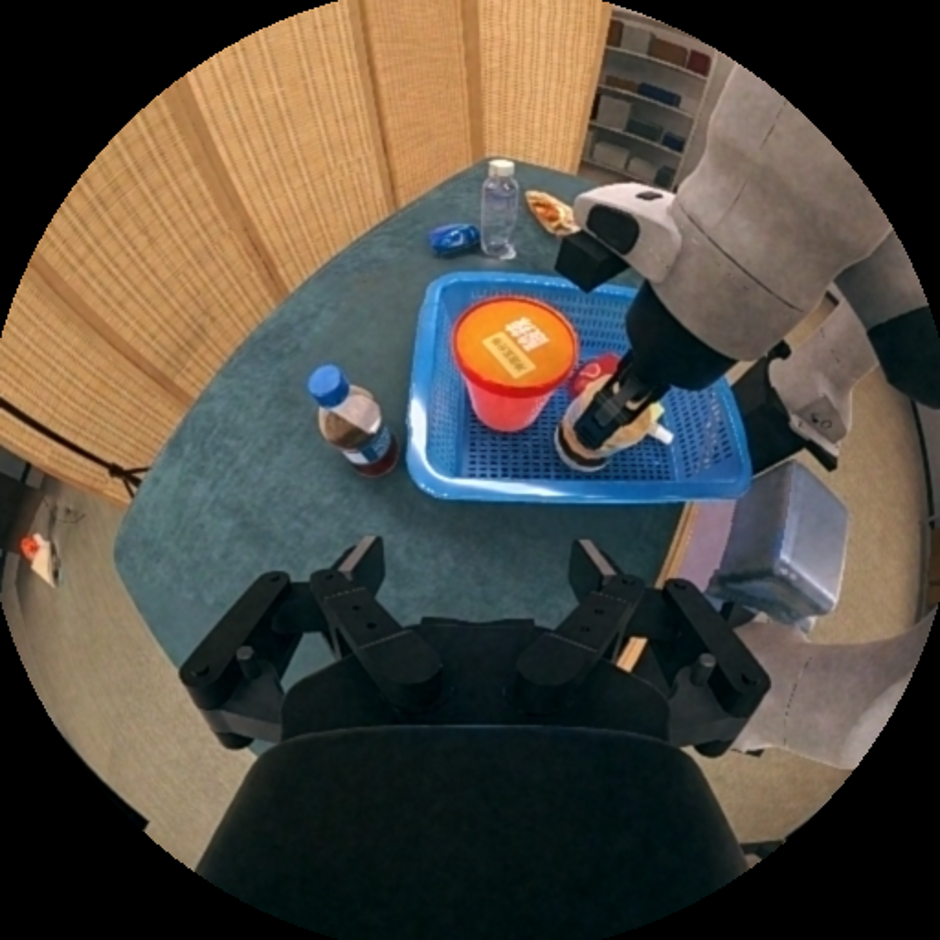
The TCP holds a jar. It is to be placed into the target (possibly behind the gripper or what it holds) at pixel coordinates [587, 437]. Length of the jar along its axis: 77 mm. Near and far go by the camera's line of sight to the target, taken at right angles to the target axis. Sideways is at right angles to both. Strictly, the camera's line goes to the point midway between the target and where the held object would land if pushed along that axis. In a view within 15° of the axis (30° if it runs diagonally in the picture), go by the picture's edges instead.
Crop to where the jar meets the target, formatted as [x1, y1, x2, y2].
[470, 320, 660, 510]
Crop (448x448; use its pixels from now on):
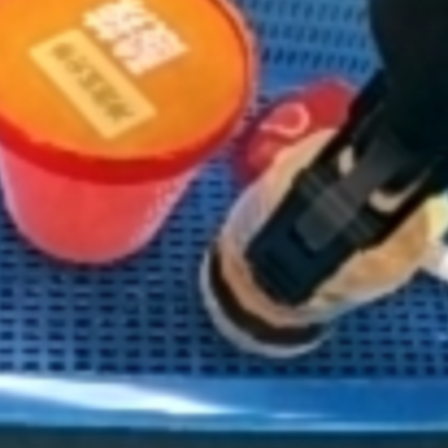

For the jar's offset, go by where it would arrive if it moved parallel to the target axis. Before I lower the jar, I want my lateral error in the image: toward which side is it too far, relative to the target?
The left.

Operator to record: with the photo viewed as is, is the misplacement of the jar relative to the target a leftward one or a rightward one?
Leftward

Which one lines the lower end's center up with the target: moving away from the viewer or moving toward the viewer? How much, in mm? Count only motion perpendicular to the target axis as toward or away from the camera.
Can't tell exactly from this view: somewhere between 9 mm toward and 1 mm away. I'd look again from closer, or from another side.

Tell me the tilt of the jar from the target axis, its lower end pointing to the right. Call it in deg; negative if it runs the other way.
-11

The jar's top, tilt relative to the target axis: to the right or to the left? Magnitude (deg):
11° right

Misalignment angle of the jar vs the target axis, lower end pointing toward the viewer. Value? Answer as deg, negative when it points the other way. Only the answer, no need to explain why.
-2
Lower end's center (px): (282, 258)
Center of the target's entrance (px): (278, 277)
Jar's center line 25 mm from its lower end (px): (308, 241)
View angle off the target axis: 31°
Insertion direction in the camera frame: [0.02, 0.33, 0.94]
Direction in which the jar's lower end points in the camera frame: [-0.11, 0.18, 0.98]

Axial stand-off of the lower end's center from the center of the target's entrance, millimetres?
Hard to tell from this far: about 3 to 41 mm. A closer look would help.
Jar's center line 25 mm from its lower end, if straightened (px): (300, 233)
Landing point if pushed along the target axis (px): (273, 271)
